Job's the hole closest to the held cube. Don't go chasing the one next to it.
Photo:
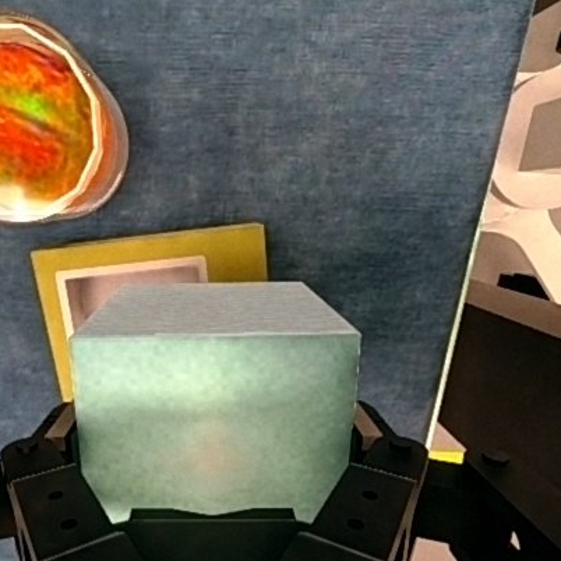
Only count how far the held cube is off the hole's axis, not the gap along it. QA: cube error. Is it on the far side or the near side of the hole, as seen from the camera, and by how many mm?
Near side, 16 mm

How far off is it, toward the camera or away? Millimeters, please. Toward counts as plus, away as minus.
+16 mm

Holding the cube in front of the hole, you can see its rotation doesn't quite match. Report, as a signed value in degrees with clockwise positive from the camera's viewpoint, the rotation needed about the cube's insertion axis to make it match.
-5 degrees

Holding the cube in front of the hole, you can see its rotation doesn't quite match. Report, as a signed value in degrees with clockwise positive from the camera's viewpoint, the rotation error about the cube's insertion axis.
+5 degrees

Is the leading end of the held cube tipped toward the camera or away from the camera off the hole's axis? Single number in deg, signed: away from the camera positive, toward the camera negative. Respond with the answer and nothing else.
0

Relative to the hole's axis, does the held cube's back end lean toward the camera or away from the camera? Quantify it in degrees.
0°

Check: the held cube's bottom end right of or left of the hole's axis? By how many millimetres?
right, 36 mm
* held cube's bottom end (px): [211, 369]
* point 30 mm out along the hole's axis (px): [131, 355]
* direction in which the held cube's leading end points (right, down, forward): [0.01, -0.29, 0.96]
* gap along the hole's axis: 68 mm
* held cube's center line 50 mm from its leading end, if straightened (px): [212, 427]
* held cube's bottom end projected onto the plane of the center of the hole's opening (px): [211, 327]
